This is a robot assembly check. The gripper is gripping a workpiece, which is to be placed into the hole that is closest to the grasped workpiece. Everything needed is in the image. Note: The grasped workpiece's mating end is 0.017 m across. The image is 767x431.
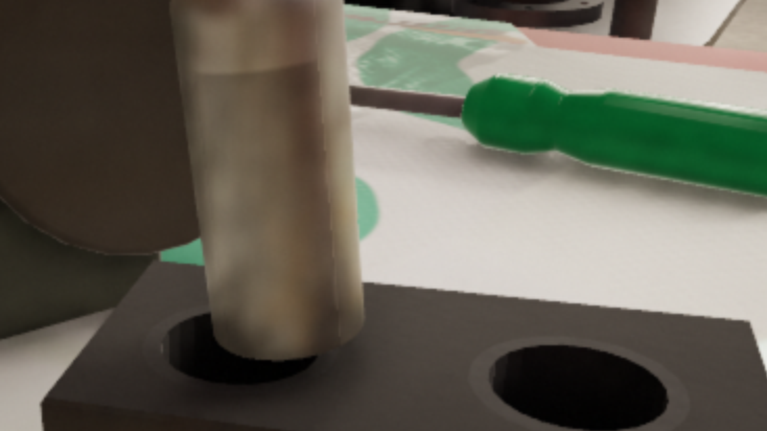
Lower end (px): (288, 327)
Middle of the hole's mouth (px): (240, 344)
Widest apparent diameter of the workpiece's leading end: 151 px
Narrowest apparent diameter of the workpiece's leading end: 66 px
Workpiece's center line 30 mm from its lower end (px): (260, 55)
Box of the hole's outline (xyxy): [160, 309, 320, 384]
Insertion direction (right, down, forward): [0.02, 0.87, 0.49]
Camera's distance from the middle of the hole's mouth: 12.7 cm
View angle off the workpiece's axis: 64°
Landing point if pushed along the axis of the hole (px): (288, 350)
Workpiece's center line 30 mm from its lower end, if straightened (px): (297, 54)
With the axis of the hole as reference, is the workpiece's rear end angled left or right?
Left
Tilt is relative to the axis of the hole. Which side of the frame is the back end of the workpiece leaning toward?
Left
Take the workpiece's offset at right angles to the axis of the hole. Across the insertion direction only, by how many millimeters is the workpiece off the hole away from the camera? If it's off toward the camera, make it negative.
-1.2 mm
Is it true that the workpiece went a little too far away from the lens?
No
